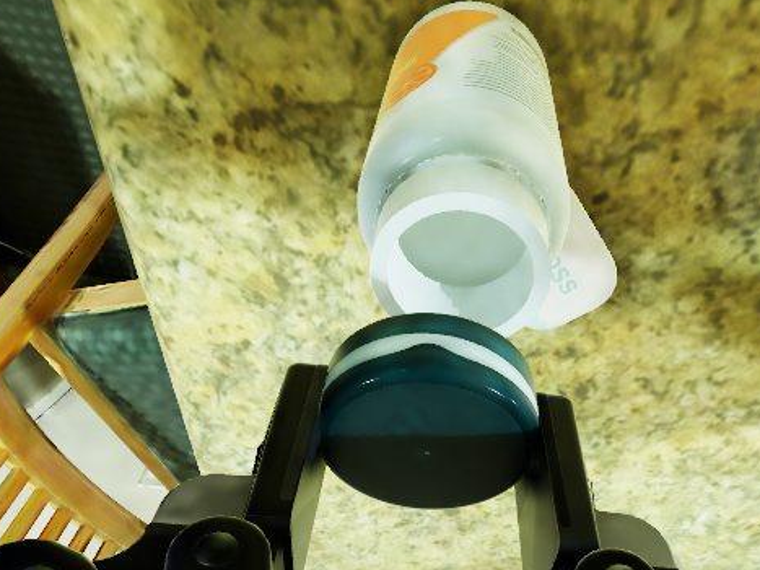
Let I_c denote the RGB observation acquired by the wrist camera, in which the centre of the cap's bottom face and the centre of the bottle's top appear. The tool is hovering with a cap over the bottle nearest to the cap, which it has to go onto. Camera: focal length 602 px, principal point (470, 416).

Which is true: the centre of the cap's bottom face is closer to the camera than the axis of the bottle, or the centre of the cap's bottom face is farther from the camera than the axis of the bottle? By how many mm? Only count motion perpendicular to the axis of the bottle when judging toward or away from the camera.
9.5 mm farther

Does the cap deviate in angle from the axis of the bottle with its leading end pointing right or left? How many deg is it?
1.3° left

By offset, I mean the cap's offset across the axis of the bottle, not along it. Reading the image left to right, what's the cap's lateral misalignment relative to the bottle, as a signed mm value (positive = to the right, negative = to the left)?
-3.9 mm

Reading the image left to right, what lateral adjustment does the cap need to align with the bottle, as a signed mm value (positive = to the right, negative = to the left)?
+3.9 mm
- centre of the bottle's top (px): (460, 278)
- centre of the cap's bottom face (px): (431, 393)
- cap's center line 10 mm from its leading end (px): (428, 433)
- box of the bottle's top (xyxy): [370, 193, 550, 346]
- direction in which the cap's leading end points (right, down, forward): [0.01, -0.75, 0.66]
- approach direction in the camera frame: [0.03, -0.75, 0.67]
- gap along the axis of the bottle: 25.1 mm
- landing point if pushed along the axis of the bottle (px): (439, 312)
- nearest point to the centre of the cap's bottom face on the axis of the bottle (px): (454, 359)
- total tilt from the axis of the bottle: 1.3°
